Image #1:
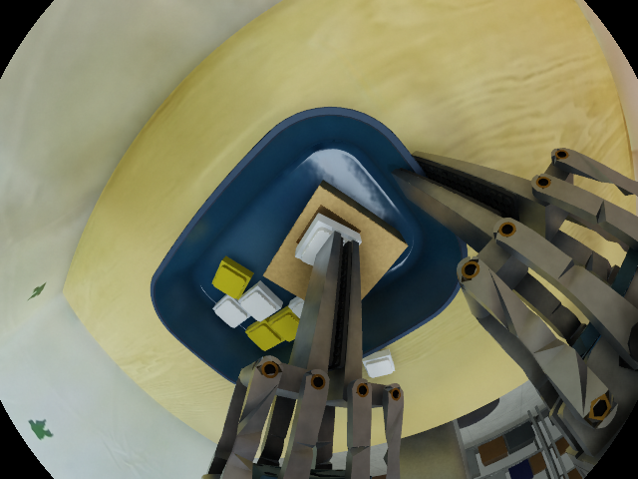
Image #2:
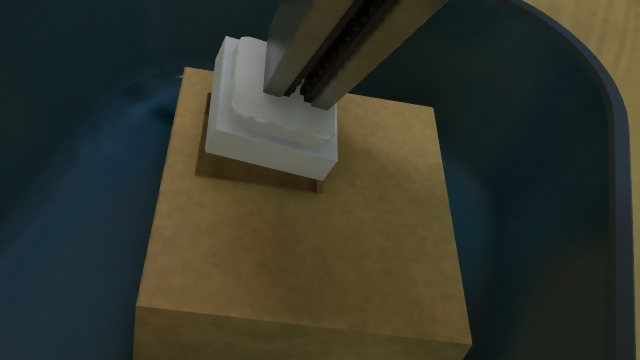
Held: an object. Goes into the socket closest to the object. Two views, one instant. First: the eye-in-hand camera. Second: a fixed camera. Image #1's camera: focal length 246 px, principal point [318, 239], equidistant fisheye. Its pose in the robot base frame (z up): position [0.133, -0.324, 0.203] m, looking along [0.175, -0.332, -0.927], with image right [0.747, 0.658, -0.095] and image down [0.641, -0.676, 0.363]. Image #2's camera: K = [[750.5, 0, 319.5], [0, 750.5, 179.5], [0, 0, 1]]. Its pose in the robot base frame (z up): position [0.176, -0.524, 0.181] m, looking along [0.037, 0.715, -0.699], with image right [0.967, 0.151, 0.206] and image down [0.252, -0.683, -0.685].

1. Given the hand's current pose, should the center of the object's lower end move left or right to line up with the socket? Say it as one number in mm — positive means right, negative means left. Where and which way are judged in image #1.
-0.1
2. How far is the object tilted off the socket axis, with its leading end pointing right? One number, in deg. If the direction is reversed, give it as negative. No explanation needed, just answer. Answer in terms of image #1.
-7
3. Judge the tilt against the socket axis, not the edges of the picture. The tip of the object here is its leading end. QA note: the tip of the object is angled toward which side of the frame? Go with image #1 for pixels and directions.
Left
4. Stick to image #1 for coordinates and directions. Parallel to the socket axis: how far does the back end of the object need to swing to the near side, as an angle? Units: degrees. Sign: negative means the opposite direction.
12
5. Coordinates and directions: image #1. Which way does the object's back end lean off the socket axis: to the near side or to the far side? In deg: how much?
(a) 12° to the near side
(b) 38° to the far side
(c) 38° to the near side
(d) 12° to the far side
d
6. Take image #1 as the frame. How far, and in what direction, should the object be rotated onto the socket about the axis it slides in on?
2 degrees clockwise
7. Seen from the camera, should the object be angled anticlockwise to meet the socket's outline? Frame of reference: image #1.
No
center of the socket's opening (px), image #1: [328, 236]
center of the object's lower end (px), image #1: [327, 241]
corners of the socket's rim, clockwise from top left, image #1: [320, 204], [361, 230], [334, 266], [295, 242]
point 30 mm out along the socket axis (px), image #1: [324, 255]
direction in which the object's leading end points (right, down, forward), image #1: [0.01, -0.57, 0.82]
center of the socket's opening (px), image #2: [262, 140]
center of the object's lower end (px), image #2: [267, 119]
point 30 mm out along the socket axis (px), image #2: [281, 50]
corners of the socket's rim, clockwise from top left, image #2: [207, 92], [322, 110], [323, 194], [194, 175]
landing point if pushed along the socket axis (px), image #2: [263, 140]
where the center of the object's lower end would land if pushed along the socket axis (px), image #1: [328, 236]
